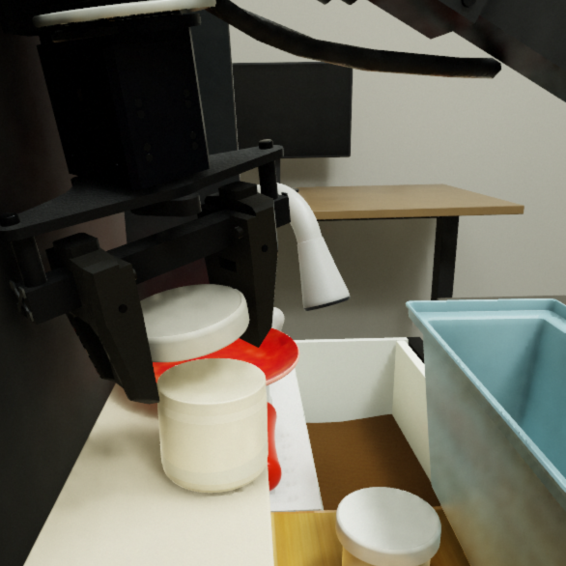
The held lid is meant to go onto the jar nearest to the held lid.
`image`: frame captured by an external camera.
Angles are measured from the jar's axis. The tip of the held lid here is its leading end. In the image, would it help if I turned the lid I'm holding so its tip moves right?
No

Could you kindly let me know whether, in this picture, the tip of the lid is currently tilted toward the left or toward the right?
The tip is tilted toward the right.

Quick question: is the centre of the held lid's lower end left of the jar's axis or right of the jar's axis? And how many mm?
7.8 mm left

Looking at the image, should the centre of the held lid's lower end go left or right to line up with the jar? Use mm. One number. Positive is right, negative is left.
7.8

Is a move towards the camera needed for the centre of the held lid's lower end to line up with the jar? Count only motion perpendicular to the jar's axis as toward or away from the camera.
Yes

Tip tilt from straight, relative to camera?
6° away from the camera.

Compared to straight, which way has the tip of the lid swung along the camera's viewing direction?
Away from the camera
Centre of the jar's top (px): x=211, y=378
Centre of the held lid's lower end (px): x=187, y=330
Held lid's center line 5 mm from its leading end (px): x=184, y=317
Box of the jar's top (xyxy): [156, 357, 265, 402]
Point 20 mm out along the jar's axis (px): x=209, y=326
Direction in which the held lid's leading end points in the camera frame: [0.16, 0.90, 0.40]
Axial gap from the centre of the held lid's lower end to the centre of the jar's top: 18.1 mm
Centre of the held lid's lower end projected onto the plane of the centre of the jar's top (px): x=189, y=377
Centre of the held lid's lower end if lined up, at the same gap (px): x=209, y=331
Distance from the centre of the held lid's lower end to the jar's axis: 8.1 mm
